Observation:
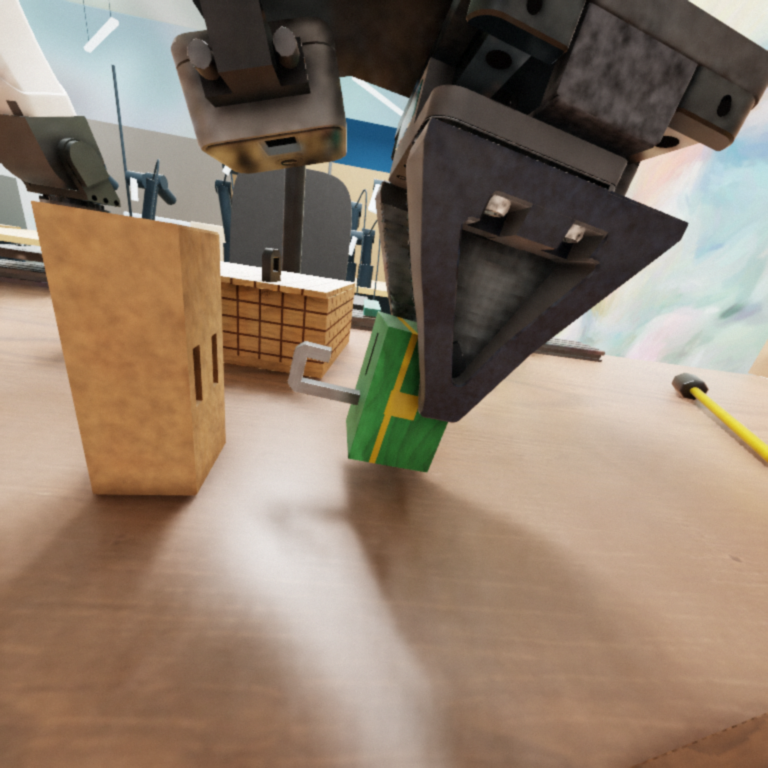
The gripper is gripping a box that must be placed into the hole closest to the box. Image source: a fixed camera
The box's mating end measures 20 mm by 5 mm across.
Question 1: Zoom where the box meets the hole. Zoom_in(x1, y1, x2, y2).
zoom_in(120, 170, 440, 490)
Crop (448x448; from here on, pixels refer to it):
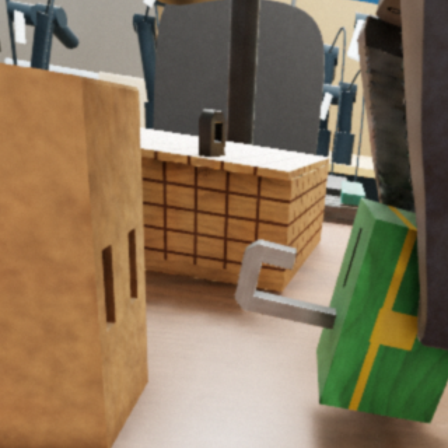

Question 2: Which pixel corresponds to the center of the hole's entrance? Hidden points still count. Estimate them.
[133, 266]

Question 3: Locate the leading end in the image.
[240, 272]

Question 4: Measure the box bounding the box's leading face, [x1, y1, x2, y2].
[233, 241, 247, 303]

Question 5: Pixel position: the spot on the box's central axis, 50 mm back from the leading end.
[407, 312]

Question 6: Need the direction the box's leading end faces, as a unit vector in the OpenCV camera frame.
[-0.95, -0.23, -0.23]

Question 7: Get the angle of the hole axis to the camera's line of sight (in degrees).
73 degrees

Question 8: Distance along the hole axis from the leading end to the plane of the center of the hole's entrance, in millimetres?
29.3 mm

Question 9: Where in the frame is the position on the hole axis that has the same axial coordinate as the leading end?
[241, 276]

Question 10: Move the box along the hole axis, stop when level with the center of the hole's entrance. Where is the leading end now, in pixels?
[125, 262]

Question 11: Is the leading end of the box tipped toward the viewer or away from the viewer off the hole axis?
toward

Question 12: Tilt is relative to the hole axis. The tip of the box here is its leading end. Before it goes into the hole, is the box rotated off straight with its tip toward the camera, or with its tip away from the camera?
It's rotated with its tip toward the camera.

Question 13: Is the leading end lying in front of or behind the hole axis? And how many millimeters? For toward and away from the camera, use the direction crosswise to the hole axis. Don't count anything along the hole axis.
in front, 6.0 mm

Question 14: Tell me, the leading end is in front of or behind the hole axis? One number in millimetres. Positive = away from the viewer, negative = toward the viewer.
-6.0

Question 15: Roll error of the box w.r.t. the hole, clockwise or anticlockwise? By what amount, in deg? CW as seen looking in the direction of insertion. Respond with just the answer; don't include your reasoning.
0 degrees

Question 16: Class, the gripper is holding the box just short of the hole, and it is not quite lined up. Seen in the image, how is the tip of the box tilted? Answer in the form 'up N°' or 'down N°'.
up 9°

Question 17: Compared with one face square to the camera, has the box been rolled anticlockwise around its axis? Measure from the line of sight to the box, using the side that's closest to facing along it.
yes
